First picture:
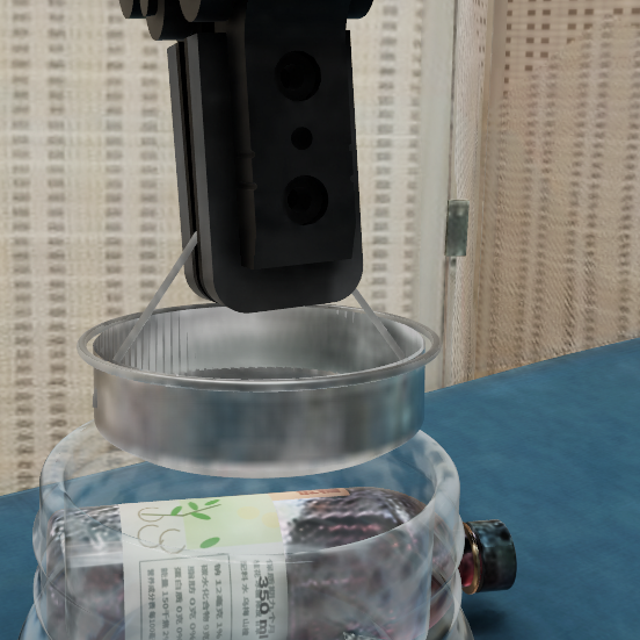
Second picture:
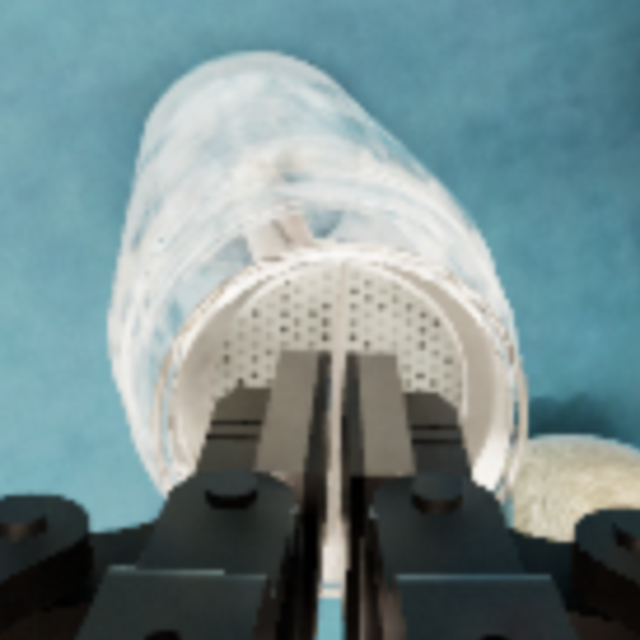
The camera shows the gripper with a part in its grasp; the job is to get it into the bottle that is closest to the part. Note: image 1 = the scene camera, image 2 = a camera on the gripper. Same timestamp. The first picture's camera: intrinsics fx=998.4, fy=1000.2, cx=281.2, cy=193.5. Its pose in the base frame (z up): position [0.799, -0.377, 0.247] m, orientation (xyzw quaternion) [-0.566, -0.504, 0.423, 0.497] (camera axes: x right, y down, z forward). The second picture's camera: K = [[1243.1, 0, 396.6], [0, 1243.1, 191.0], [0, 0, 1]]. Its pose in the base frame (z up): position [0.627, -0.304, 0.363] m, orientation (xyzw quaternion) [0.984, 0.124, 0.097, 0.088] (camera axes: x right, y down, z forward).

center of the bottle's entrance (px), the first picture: (251, 458)
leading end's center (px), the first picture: (259, 429)
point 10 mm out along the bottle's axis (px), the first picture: (252, 391)
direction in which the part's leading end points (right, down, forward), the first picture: [0.00, 1.00, 0.08]
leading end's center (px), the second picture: (337, 389)
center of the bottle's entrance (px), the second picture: (328, 385)
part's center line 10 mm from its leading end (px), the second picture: (341, 415)
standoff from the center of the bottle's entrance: 4.5 mm
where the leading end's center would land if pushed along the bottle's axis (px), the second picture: (333, 378)
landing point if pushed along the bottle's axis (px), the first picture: (259, 459)

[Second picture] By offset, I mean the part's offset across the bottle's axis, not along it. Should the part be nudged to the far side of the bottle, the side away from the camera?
Yes

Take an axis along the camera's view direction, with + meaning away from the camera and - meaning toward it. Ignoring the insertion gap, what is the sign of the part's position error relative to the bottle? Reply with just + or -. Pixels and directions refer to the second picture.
-

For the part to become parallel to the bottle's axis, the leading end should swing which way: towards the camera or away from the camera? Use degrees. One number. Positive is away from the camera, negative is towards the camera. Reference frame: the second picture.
-2

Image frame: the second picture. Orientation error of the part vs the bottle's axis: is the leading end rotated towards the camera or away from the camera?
away

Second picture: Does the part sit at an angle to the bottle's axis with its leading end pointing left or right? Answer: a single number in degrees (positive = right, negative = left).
4

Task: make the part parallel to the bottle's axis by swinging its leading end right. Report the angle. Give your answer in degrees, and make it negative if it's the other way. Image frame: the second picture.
-4
